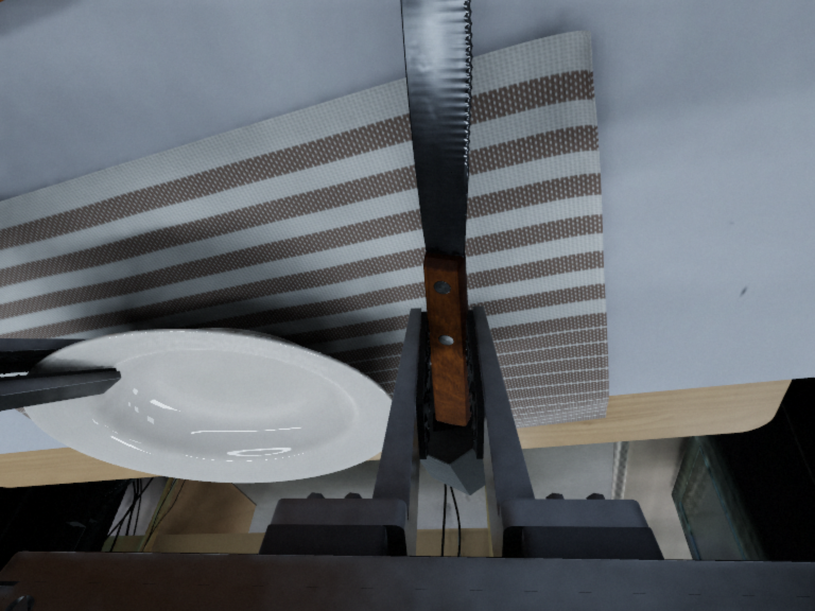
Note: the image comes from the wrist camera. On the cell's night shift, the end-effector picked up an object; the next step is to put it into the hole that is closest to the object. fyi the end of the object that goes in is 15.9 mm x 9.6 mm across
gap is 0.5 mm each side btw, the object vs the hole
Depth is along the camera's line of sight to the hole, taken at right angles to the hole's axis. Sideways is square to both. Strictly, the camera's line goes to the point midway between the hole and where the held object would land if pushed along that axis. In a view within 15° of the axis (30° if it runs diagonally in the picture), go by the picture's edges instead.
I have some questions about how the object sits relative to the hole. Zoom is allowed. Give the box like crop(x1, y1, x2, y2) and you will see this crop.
crop(390, 350, 510, 470)
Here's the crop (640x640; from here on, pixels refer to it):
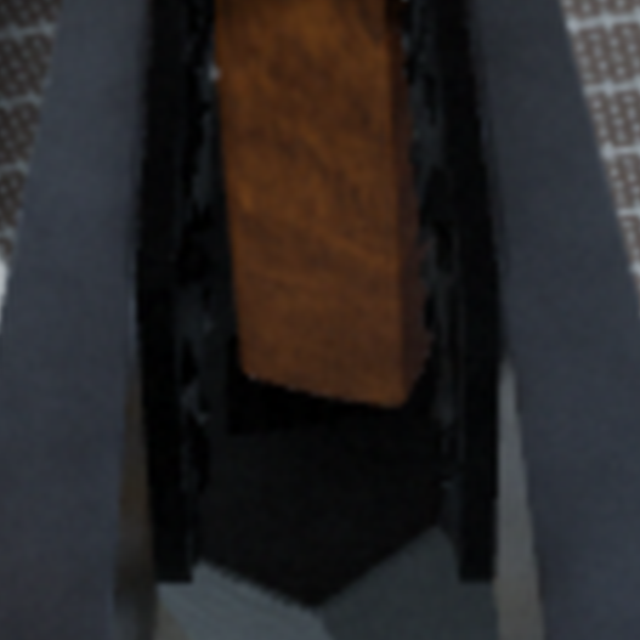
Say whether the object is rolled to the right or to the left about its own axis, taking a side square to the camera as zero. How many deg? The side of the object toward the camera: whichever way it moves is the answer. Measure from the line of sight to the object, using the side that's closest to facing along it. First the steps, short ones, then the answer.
Across its leading end, its midline runs from [256, 339] to [425, 370]
Square to the camera, that would run from [254, 357] to [426, 351]
So it's rolled about 14° to the left
Answer: 14° left
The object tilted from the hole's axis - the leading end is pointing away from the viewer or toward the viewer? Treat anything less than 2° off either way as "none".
Away
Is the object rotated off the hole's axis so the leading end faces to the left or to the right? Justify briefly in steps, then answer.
Leading end at [340, 354]
30 mm back along its center line: [328, 152]
If it were straight, that would be at [228, 160]
The difference has a component of 89.8 px to the right
At about 12.49 px/mm, that's 89.8 / 12.49 = 7.2 mm
Its tail end leans asin(7.2 / 30) = 14° that way, so its leading end points to the left
Answer: Left
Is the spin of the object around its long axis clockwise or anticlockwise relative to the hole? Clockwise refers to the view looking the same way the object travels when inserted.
Clockwise
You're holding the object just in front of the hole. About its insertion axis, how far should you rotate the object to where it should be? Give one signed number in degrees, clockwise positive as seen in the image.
-12°
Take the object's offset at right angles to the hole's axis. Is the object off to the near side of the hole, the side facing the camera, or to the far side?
near
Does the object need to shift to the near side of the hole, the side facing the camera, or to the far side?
far
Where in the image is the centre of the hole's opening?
[314, 372]
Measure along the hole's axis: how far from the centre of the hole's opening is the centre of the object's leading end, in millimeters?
5.0 mm
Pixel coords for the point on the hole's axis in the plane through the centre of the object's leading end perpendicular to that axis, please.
[296, 343]
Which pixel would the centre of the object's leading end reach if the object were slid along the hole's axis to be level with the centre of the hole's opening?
[357, 384]
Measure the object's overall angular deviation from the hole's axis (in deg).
16
